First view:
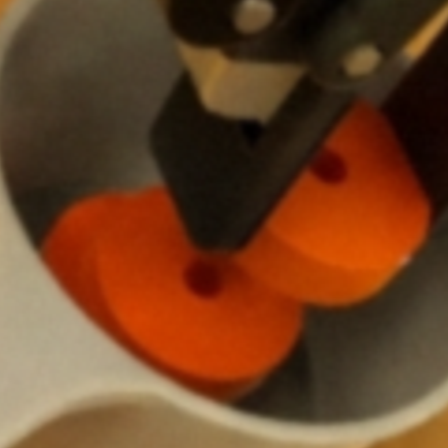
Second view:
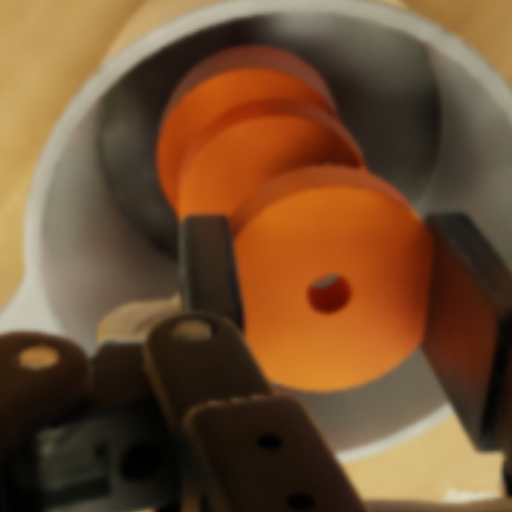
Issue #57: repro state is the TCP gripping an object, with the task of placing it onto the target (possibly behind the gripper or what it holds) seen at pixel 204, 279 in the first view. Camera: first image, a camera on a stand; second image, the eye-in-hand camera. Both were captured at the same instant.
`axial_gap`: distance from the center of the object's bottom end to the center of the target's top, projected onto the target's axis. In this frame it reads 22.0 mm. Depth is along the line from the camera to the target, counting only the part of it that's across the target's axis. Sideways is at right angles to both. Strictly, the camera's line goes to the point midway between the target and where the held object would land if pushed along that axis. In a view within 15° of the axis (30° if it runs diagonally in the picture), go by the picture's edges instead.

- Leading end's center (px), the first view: (295, 205)
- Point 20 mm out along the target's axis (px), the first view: (254, 211)
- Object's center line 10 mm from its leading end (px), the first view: (326, 164)
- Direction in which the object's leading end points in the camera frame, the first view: [-0.47, 0.44, 0.76]
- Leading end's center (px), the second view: (319, 267)
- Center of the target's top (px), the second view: (275, 209)
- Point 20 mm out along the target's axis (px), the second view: (282, 258)
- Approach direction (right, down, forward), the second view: [0.03, -0.48, 0.88]
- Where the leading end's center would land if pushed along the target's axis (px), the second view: (307, 212)
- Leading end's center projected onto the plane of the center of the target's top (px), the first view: (237, 279)

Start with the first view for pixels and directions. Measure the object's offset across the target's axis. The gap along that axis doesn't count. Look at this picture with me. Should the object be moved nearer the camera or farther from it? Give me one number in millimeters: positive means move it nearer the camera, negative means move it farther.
+4.4 mm

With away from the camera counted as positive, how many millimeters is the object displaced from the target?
4.4 mm

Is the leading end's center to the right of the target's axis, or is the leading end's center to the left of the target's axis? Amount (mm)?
Right, 4.4 mm

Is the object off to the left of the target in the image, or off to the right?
It's off to the right.

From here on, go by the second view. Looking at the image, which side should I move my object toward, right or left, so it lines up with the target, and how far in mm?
Left, 5.9 mm

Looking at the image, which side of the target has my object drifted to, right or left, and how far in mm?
Right, 5.9 mm
